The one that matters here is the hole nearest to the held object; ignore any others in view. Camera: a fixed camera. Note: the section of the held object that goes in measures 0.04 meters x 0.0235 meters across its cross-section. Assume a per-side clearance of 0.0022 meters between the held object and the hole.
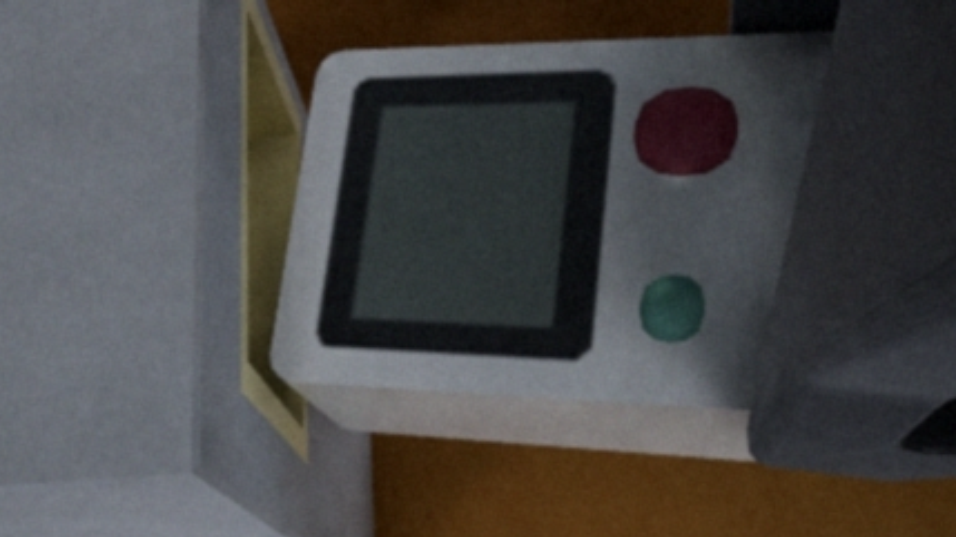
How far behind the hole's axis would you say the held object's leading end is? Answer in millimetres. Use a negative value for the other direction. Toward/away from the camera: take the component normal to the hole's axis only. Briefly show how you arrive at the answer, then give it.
Leading end at (324, 250), hole at (276, 230)
Gap along the axis ≈ 6.0 mm
Pushed straight in, it lands at (277, 255)
Its miss has a component of 2.0 px toward the viewer
Scale that way ≈ 1.65 px/mm
Offset = 2.0 / 1.65 = 1.2 mm
Answer: -1.2
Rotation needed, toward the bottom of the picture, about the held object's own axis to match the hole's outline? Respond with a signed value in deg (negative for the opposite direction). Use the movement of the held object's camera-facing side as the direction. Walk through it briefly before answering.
Across its leading end, its midline runs from (300, 403) to (346, 107)
Matched to the hole, that would run from (299, 401) to (348, 109)
So it's rolled about 2° toward the bottom of the picture
Answer: -2
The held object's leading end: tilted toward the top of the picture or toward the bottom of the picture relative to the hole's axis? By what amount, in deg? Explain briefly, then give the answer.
Leading end at (324, 250)
50 mm back along its center line: (764, 260)
If it were straight, that would be at (752, 204)
The difference has a component of 53.8 px toward the bottom of the picture
At about 9.09 px/mm, that's 53.8 / 9.09 = 5.9 mm
Its rear end leans asin(5.9 / 50) = 7° that way, so its leading end points toward the top of the picture
Answer: Up, 7°
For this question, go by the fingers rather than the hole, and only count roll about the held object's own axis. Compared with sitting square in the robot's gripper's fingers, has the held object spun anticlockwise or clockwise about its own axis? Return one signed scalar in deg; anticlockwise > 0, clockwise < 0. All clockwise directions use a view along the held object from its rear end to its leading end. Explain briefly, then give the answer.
Across its leading end, its midline runs from (300, 403) to (346, 107)
Square in the fingers, that would run from (293, 396) to (352, 118)
So it's rolled about 8° anticlockwise
Answer: 8
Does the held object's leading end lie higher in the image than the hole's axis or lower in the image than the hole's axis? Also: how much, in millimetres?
Lower, 3.0 mm
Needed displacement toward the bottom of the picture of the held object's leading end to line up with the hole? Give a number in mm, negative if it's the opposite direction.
-3.0
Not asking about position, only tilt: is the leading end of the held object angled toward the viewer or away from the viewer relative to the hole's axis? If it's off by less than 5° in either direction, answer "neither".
Away
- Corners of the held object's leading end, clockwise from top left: (319, 54), (370, 151), (329, 425), (266, 376)
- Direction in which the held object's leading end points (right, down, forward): [-0.94, -0.07, 0.32]
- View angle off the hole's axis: 78°
